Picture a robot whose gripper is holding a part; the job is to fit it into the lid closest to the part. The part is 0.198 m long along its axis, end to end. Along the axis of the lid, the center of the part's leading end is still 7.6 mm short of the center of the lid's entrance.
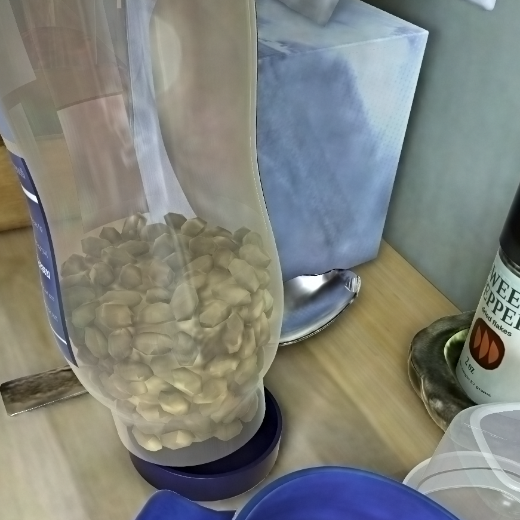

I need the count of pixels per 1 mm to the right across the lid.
2.4
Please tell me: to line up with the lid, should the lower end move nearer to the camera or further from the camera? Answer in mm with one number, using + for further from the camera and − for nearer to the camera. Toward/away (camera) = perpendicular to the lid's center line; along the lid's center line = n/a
5
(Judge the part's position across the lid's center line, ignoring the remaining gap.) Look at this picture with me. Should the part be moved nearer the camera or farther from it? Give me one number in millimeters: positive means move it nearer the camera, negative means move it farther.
-5 mm
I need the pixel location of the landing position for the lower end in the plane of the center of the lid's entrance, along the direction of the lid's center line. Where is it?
(191, 425)
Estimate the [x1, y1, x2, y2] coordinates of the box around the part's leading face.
[117, 367, 265, 466]
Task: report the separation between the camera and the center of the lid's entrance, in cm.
29.6 cm
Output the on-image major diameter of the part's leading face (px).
149 px
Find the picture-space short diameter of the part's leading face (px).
96 px
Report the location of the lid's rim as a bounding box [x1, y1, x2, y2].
[131, 366, 277, 474]
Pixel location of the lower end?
(191, 413)
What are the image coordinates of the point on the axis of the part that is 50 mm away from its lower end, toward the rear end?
(172, 311)
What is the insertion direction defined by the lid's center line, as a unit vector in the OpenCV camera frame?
[-0.10, 0.72, 0.69]
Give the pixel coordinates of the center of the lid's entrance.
(205, 416)
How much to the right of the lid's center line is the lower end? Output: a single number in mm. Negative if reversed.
-6
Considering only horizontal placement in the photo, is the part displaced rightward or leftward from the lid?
It's displaced leftward.
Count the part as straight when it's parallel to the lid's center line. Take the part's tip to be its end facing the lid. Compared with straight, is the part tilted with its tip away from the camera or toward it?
It's tilted with its tip toward the camera.
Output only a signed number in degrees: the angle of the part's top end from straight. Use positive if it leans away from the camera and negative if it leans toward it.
6
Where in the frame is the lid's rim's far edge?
(206, 366)
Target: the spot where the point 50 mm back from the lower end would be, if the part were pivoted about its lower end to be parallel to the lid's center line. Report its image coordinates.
(194, 318)
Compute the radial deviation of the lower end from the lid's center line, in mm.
8 mm
